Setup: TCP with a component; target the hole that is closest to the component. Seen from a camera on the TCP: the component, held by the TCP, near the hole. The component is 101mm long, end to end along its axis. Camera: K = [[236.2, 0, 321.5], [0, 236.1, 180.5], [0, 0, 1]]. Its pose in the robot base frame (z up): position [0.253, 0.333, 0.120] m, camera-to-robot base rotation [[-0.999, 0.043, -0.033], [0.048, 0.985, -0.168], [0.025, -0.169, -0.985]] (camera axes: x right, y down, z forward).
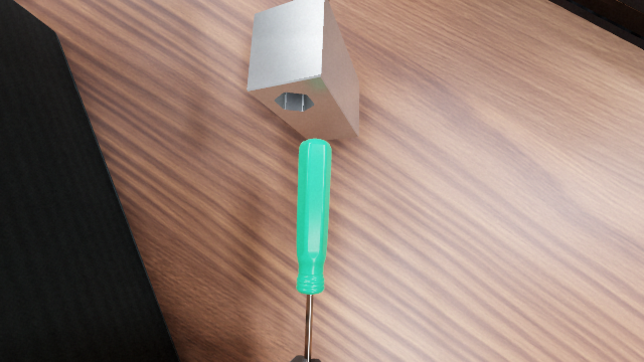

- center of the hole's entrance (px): [294, 102]
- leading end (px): [315, 140]
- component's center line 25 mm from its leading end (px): [313, 210]
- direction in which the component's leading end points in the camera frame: [0.03, -0.99, 0.13]
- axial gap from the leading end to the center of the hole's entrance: 13.0 mm
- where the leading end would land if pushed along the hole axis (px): [317, 106]
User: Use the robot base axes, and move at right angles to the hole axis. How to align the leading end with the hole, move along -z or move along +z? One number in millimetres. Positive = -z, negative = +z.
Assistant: -2.4
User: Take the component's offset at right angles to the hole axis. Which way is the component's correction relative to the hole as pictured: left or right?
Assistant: Left
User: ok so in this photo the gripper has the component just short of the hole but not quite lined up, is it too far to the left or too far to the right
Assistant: too far to the right
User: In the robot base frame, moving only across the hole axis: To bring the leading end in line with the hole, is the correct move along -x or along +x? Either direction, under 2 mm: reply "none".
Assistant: +x
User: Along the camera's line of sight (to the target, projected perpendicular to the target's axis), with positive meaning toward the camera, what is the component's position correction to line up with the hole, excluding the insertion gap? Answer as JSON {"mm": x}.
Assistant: {"mm": 1.8}
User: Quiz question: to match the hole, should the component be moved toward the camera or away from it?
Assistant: Toward it
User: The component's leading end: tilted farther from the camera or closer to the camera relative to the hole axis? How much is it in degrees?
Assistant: 3 deg closer
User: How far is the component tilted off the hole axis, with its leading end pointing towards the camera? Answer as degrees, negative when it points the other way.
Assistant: 3
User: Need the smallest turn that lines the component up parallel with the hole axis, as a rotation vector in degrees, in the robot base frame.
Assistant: [3, 0, 0]
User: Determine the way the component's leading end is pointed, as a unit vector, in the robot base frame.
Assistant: [-0.08, -1.00, 0.05]
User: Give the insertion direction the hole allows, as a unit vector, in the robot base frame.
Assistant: [-0.09, -1.00, 0.00]
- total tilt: 3 deg
